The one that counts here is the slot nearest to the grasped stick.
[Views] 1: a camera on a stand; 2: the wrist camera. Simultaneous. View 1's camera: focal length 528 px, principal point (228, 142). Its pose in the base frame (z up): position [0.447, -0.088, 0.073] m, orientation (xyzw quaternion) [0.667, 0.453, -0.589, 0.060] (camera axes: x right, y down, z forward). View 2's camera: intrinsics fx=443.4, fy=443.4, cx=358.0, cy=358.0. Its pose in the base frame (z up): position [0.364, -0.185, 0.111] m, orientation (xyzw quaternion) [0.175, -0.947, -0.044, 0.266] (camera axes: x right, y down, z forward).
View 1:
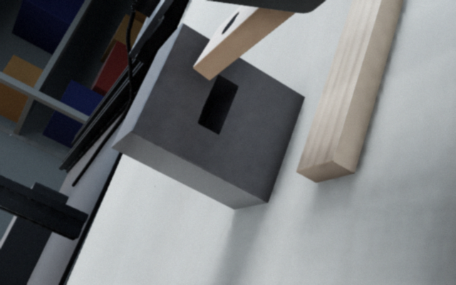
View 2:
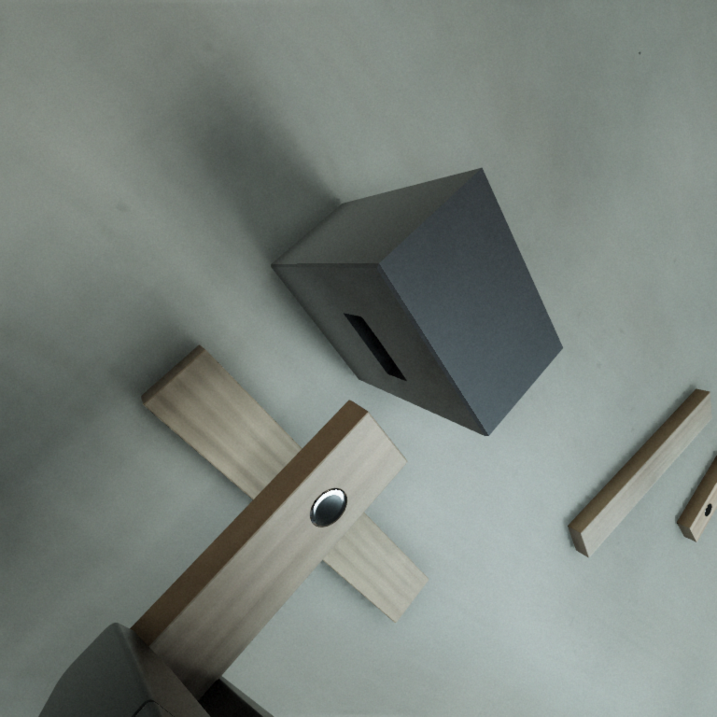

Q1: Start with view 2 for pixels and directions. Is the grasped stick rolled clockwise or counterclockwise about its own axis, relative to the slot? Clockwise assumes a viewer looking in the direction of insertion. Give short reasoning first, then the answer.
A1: Across its leading end, its midline runs from (359, 404) to (398, 454)
Matched to the slot, that would run from (355, 402) to (402, 456)
So it's rolled about 8° clockwise
So: Clockwise

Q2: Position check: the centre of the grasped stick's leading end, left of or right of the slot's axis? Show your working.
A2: Leading end at (380, 430), slot at (376, 347)
Gap along the axis ≈ 13.5 mm
Pushed straight in, it lands at (424, 383)
Its miss has a component of 59.4 px right
Scale that way ≈ 4.71 px/mm
Offset = 59.4 / 4.71 = 12.6 mm
So: Right

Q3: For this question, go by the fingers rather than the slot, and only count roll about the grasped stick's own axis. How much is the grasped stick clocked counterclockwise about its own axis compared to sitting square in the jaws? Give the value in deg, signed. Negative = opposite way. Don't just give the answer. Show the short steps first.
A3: Across its leading end, its midline runs from (359, 404) to (398, 454)
Square in the fingers, that would run from (356, 402) to (401, 456)
So it's rolled about 7° clockwise
So: -7

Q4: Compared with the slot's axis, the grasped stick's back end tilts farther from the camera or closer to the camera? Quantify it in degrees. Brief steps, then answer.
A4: If it were straight, the grasped stick would be seen about 80° from end-on
It's seen about 81° from end-on
Its back end leans 81 - 80 = 1° farther from the camera, so its leading end points closer to the camera
So: 1° farther

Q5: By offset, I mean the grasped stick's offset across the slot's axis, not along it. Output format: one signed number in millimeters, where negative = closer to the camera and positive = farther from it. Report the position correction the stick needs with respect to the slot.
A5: 5.3

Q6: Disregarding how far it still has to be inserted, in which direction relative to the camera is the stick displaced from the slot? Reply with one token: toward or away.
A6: toward
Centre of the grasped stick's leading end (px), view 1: (213, 53)
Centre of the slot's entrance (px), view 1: (218, 104)
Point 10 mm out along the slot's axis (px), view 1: (231, 95)
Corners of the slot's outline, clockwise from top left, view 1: (217, 73), (238, 86), (219, 135), (196, 122)
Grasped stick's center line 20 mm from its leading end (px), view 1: (243, 27)
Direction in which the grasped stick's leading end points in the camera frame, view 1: [-0.43, 0.21, 0.88]
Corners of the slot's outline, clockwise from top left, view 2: (342, 312), (362, 316), (408, 382), (387, 373)
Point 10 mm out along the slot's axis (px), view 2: (344, 379)
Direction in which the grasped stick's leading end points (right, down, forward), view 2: [0.68, -0.69, 0.24]
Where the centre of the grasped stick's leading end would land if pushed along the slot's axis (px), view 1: (197, 68)
